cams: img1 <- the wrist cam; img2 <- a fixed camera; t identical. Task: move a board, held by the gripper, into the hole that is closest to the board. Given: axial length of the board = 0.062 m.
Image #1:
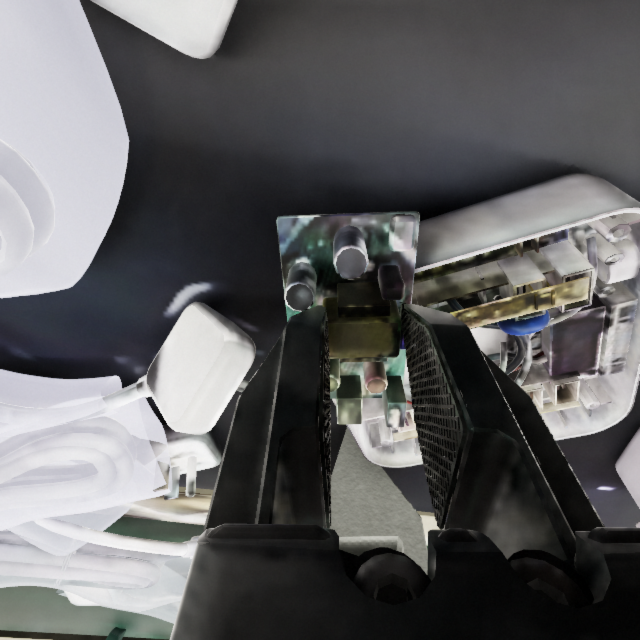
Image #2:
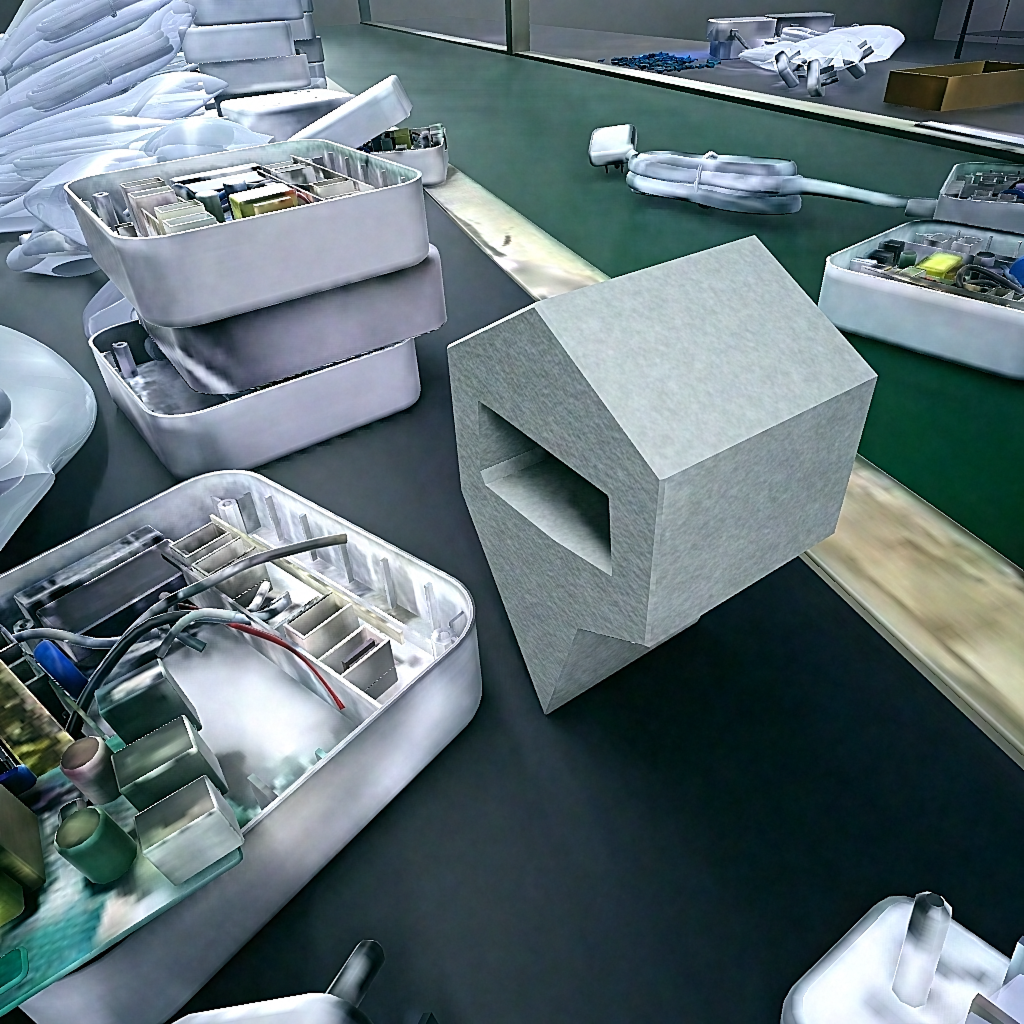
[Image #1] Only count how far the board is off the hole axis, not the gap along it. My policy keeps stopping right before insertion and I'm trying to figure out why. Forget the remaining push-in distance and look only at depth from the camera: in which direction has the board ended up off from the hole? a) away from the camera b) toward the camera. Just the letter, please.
a

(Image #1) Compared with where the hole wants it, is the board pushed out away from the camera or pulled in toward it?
Pushed out

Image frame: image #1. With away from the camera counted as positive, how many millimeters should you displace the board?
-22 mm

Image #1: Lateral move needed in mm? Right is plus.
-2 mm

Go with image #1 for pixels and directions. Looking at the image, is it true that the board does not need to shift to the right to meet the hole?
Yes

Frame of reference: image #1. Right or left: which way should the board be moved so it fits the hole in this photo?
left

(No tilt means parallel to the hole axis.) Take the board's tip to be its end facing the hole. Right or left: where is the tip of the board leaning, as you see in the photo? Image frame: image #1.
left

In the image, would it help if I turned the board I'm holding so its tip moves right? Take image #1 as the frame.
Yes

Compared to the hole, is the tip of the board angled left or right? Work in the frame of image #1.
Left.

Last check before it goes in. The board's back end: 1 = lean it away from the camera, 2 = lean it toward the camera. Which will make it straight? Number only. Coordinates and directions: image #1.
2
